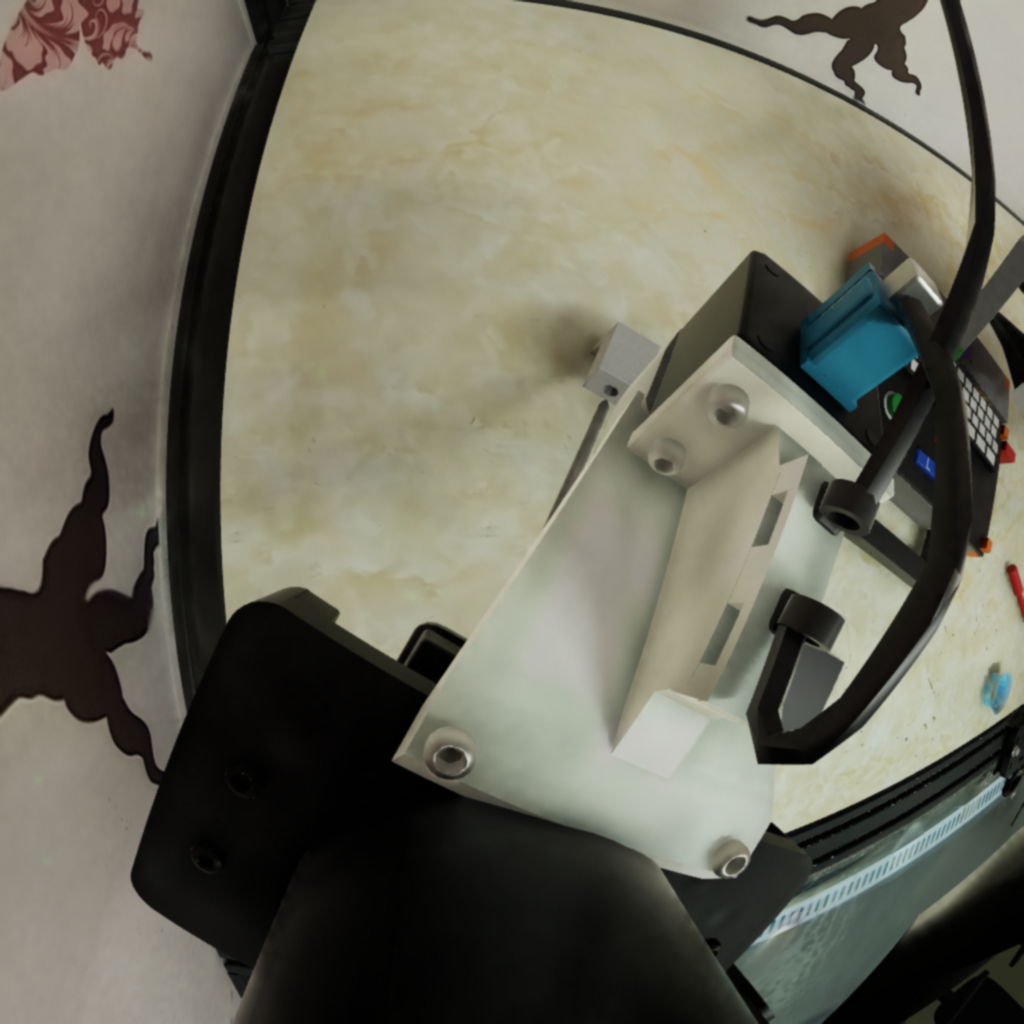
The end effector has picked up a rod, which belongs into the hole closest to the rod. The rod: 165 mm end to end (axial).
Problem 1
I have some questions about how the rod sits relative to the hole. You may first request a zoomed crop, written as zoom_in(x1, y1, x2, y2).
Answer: zoom_in(560, 370, 660, 470)
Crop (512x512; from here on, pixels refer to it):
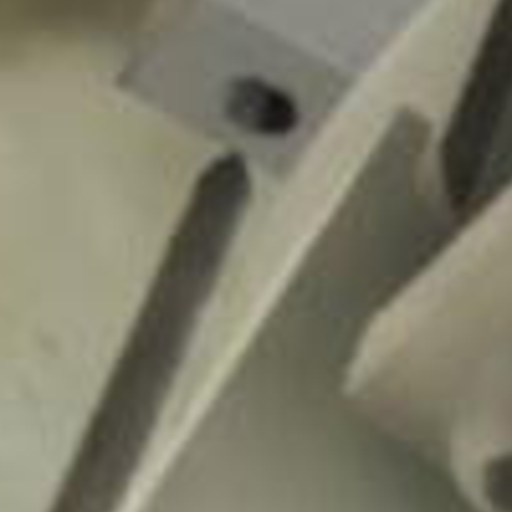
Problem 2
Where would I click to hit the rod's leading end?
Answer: (236, 159)
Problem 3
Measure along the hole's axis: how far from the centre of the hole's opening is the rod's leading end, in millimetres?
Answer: 5 mm
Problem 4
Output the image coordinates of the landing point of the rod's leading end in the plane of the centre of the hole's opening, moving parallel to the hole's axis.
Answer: (252, 119)
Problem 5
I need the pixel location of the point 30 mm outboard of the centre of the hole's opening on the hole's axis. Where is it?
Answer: (155, 357)
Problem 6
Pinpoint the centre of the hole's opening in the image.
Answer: (255, 106)
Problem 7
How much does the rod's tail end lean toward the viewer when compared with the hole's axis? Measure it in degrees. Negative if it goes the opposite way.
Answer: 16
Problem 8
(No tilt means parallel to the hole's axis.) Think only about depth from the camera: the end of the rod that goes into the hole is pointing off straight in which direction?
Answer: Away from the camera
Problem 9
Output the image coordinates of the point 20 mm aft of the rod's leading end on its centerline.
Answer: (180, 288)
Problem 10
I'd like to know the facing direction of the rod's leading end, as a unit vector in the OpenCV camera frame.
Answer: [0.38, -0.73, 0.56]
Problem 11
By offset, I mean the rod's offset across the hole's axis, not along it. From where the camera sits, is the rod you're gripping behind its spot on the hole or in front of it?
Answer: Behind
